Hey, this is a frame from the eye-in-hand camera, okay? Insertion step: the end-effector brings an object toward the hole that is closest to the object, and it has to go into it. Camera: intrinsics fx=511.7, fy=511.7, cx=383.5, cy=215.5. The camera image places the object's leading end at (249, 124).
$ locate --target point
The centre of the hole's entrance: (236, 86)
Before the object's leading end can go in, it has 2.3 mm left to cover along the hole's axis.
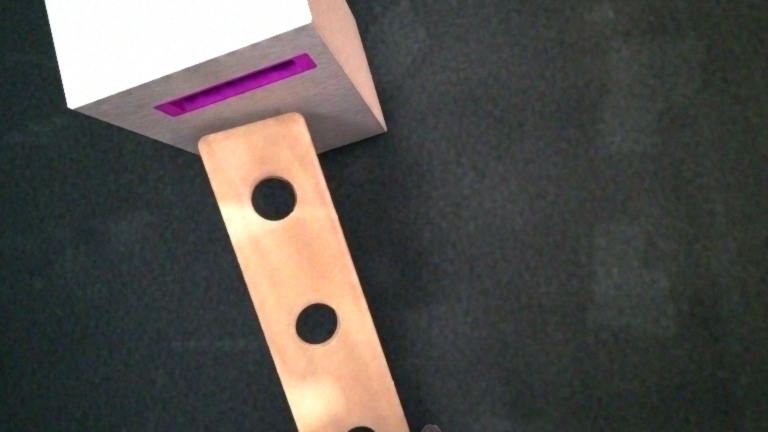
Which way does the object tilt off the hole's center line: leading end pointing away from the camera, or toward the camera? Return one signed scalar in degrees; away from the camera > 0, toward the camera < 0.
-9
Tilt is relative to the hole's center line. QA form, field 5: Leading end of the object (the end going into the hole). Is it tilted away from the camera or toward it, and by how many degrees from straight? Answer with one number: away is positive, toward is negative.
-9°
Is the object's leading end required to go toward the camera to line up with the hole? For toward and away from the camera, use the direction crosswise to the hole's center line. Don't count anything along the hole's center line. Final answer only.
yes
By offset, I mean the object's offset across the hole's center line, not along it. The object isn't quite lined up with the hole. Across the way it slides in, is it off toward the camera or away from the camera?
away
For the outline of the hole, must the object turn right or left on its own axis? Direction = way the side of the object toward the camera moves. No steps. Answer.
left
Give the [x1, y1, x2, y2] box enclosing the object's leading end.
[196, 108, 299, 141]
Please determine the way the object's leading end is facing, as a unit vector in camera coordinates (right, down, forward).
[-0.32, -0.95, -0.06]
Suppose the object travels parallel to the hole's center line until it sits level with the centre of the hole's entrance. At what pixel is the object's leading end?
(247, 116)
